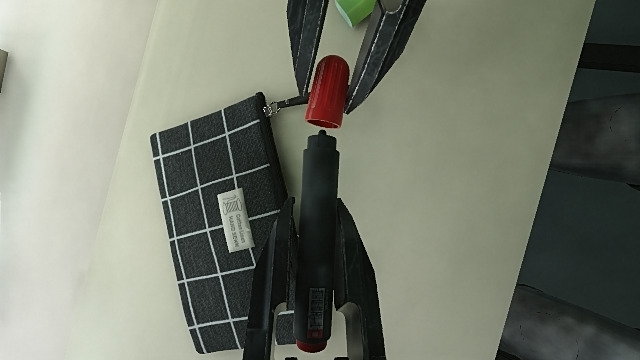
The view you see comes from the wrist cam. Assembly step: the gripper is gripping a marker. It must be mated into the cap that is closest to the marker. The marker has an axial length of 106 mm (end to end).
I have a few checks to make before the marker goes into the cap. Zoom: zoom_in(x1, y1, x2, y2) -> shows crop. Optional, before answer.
zoom_in(220, 90, 380, 250)
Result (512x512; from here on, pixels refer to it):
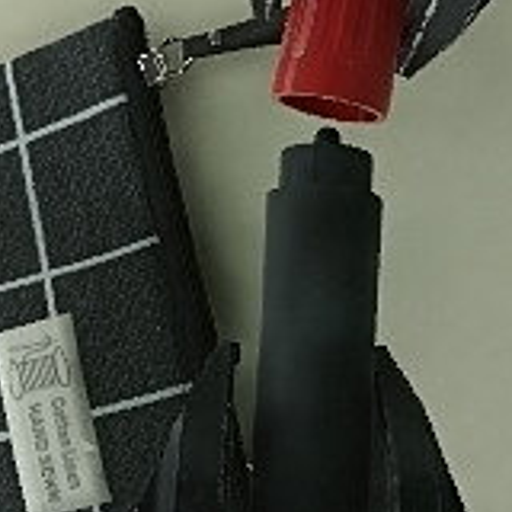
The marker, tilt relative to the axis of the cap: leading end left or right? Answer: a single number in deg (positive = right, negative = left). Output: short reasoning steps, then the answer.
Leading end at (328, 126)
50 mm back along its center line: (312, 435)
If it were straight, that would be at (269, 424)
The difference has a component of 42.4 px right
At about 6.24 px/mm, that's 42.4 / 6.24 = 6.8 mm
Its back end leans asin(6.8 / 50) = 8° that way, so its leading end points left
Final answer: -8
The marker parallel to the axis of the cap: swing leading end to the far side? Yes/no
No
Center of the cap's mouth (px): (328, 108)
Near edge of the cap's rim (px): (330, 98)
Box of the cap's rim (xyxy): [278, 94, 378, 122]
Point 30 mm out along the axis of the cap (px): (293, 288)
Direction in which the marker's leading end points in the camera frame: [0.05, -0.99, 0.14]
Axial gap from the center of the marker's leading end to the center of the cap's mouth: 2.8 mm
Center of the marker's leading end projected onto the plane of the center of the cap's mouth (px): (331, 109)
